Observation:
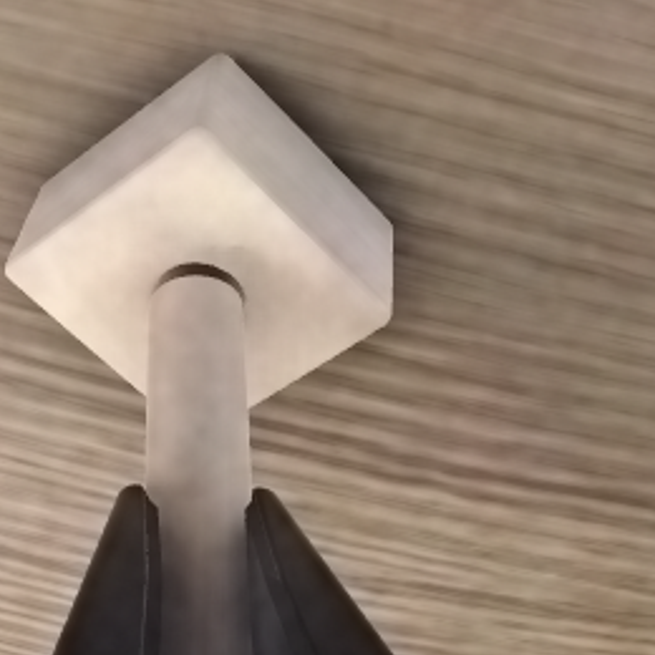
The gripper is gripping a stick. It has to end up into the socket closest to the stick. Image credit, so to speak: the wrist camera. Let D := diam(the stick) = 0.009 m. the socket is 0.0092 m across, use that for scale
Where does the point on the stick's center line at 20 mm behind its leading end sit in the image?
(198, 482)
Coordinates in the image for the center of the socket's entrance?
(199, 303)
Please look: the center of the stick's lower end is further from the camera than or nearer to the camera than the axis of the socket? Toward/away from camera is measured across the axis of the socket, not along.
nearer
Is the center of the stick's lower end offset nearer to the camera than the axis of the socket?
yes
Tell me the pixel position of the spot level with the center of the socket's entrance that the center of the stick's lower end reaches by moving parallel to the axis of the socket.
(203, 269)
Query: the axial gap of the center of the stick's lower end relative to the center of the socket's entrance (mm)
6
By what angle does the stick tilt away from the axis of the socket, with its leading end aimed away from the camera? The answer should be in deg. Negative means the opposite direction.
-8
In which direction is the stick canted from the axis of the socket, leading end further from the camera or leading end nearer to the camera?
nearer
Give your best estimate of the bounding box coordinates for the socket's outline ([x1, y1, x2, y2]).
[153, 265, 245, 338]
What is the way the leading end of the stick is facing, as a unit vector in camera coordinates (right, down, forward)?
[-0.01, -0.68, 0.73]
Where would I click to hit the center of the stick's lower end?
(195, 304)
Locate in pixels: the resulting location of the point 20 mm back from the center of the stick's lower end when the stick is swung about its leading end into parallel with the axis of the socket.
(159, 454)
